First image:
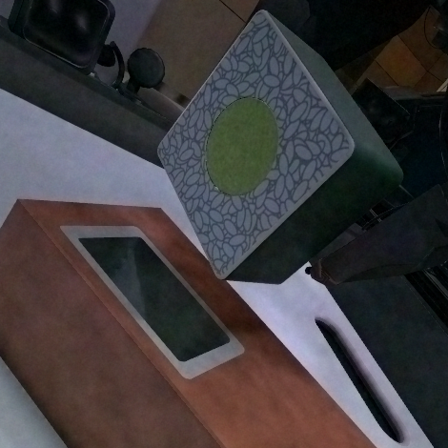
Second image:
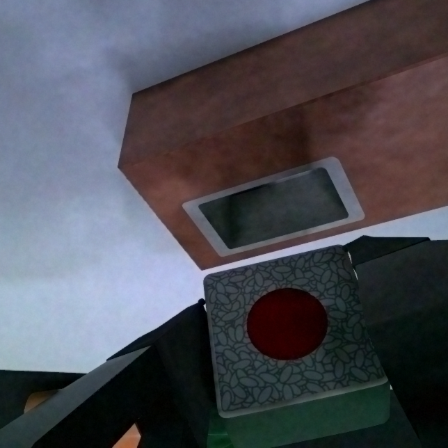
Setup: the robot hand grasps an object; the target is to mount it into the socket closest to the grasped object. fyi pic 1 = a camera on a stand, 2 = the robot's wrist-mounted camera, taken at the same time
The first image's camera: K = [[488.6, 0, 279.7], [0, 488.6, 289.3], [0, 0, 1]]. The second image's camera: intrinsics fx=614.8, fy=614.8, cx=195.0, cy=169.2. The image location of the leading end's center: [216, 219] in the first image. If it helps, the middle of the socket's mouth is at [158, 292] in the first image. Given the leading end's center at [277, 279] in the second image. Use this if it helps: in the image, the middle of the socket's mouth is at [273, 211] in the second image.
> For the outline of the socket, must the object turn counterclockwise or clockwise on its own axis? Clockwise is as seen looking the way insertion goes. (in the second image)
counterclockwise

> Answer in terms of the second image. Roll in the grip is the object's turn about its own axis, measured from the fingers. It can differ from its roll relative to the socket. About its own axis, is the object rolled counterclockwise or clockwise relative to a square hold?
clockwise

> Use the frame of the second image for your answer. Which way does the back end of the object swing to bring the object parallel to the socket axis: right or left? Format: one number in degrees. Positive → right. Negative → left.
-9

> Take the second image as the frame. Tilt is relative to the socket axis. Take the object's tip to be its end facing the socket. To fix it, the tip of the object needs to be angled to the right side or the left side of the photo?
It needs to be angled to the right side.

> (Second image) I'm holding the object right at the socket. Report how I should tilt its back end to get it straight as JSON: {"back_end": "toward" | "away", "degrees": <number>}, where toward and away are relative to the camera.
{"back_end": "toward", "degrees": 2}

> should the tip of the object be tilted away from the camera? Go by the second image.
yes

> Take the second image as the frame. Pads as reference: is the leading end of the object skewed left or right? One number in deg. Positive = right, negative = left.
-1

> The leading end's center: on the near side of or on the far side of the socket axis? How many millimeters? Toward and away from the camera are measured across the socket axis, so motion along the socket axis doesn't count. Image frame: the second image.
0.0 mm
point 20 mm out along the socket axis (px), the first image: [206, 232]
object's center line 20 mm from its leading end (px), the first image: [277, 158]
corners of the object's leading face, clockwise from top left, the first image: [153, 149], [215, 170], [278, 288], [217, 283]
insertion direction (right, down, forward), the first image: [-0.63, 0.69, 0.36]
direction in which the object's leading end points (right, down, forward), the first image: [-0.68, 0.56, 0.46]
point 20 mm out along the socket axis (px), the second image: [276, 267]
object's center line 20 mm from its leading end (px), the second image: [294, 348]
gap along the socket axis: 24.1 mm
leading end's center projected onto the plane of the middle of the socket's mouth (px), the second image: [273, 211]
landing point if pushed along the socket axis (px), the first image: [158, 292]

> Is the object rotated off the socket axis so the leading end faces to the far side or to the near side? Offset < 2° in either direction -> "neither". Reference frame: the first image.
far side

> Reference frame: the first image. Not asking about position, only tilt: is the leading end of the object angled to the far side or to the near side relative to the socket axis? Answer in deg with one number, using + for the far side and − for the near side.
8

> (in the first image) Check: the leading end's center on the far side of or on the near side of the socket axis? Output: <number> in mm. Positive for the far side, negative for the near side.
0.0
